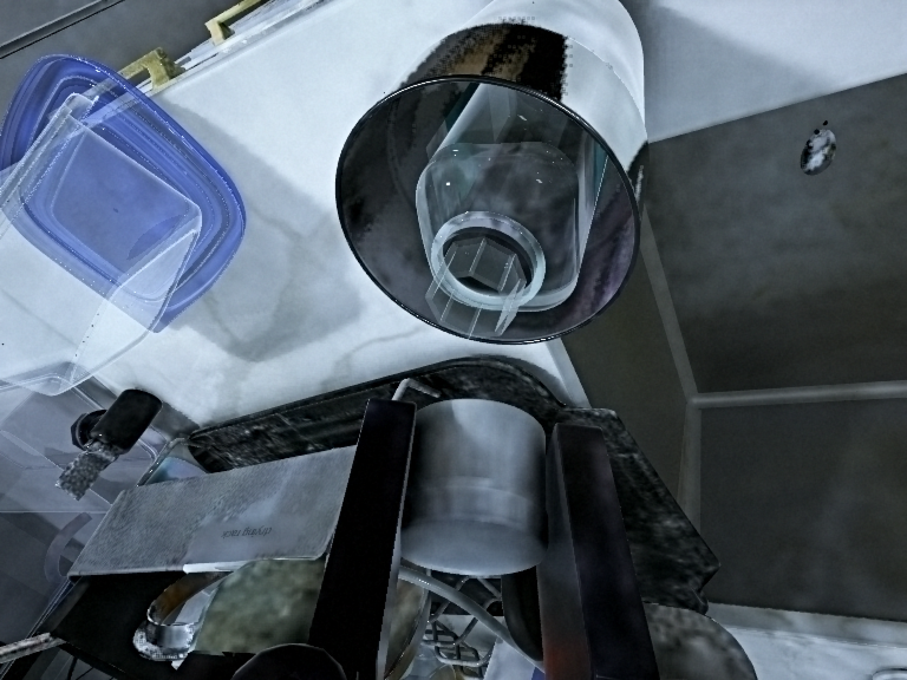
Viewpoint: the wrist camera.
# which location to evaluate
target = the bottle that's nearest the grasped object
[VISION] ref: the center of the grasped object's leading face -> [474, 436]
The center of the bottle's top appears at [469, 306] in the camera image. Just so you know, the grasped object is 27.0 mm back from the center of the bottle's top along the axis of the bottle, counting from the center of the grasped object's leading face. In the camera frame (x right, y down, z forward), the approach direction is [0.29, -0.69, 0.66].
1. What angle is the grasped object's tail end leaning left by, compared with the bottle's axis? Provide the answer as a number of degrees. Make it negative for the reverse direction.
-14

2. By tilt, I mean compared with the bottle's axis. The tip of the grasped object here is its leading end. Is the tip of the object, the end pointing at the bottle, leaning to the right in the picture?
No

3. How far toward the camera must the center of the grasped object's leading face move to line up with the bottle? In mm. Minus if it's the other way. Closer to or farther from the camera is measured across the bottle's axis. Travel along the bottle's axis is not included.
0.7

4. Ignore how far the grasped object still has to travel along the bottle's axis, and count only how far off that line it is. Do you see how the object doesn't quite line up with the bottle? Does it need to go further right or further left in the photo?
It needs to go further left.

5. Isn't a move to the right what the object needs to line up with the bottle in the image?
No

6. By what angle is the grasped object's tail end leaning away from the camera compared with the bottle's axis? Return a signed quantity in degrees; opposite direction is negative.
2

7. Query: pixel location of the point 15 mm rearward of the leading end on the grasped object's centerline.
[469, 525]

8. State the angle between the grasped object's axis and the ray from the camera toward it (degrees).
60°

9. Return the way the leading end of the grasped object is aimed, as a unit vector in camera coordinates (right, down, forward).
[0.07, -0.78, 0.63]

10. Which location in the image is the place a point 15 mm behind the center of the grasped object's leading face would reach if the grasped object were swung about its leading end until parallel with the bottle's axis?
[447, 517]
